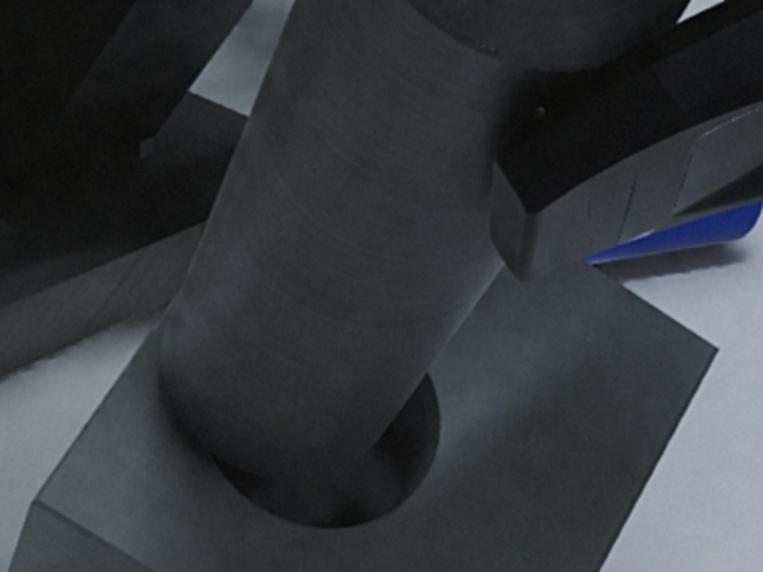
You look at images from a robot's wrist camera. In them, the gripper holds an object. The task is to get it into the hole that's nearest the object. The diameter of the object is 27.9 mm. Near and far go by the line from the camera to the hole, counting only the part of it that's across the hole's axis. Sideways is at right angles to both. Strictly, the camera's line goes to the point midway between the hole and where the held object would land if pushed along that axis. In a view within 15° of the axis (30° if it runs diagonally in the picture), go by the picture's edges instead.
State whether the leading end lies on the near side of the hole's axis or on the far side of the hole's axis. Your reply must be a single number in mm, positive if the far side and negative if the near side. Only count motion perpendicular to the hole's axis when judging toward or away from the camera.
1.4

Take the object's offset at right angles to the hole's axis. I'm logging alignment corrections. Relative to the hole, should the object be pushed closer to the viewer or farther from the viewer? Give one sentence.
It should be pushed closer to the viewer.

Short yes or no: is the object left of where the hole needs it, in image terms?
Yes

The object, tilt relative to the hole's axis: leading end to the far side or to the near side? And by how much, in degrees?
0.5 degrees to the far side

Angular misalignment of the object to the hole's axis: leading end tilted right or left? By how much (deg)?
0.3 degrees right
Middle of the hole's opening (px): (321, 411)
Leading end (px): (280, 370)
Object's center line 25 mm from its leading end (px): (326, 286)
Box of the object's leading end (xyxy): [159, 259, 396, 483]
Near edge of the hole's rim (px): (263, 510)
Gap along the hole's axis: 0.9 mm
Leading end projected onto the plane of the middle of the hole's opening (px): (278, 373)
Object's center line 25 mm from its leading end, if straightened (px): (328, 285)
